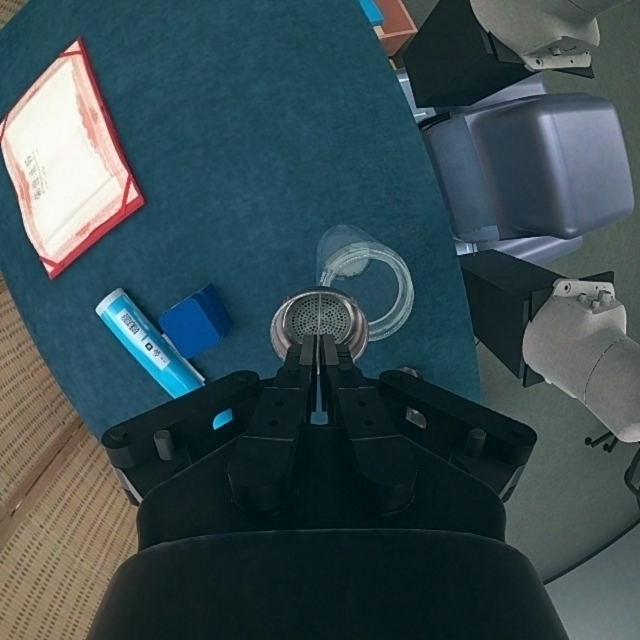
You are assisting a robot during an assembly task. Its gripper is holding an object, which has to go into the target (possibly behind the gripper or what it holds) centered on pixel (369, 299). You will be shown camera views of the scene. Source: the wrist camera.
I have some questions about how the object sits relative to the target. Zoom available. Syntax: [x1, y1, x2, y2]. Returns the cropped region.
[200, 130, 530, 460]
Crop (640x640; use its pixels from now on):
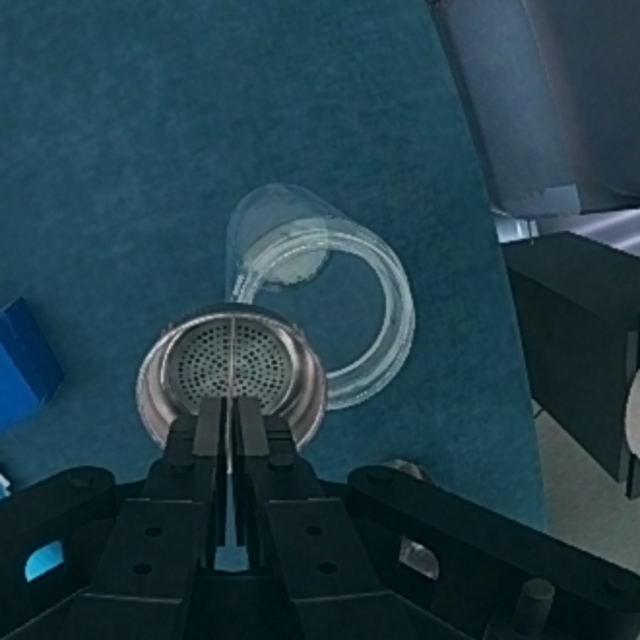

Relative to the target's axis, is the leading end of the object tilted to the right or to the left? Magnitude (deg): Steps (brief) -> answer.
Leading end at (231, 372)
10 mm back along its center line: (232, 390)
If it were straight, that would be at (232, 386)
The difference has a component of 1.4 px to the left
At about 3.63 px/mm, that's 1.4 / 3.63 = 0.4 mm
Its rear end leans asin(0.4 / 10) = 2° that way, so its leading end points to the right
Answer: 2 degrees right

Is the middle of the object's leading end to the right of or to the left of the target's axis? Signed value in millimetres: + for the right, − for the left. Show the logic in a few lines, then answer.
Leading end at (231, 372), target at (328, 328)
Gap along the axis ≈ 24.0 mm
Pushed straight in, it lands at (230, 345)
Its miss has a component of 99.3 px to the left
Scale that way ≈ 3.08 px/mm
Offset = 99.3 / 3.08 = 32.2 mm
Answer: -32.2
